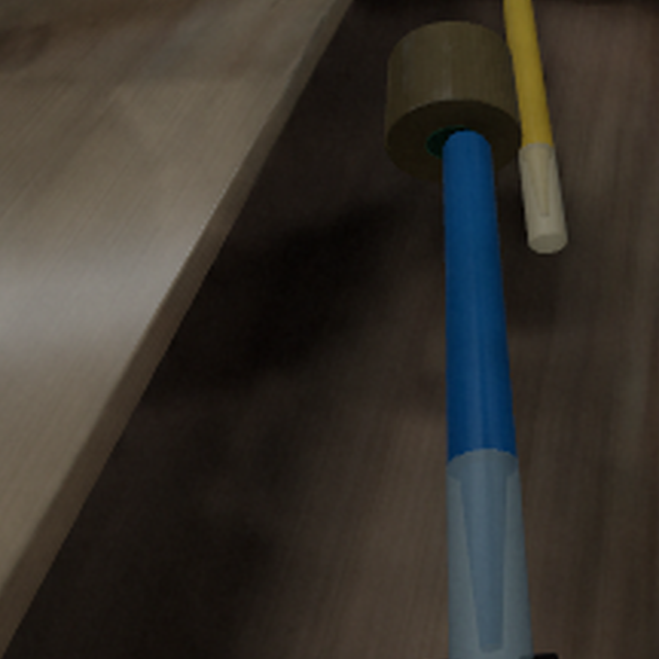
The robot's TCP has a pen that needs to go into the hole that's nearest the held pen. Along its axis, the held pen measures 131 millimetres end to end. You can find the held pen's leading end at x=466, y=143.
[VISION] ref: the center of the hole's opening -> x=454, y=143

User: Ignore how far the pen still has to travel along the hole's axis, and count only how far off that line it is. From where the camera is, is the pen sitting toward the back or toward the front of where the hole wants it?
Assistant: front
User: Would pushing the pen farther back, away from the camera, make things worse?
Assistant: No
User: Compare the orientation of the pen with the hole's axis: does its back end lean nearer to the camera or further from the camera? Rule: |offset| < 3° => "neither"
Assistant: nearer
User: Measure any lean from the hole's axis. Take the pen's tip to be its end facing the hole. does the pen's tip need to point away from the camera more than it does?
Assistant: no
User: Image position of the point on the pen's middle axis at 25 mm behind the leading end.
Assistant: x=469, y=207
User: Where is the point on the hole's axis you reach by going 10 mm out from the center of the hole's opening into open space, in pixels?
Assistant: x=455, y=169
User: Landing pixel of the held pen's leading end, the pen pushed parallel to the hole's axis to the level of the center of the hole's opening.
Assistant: x=464, y=120
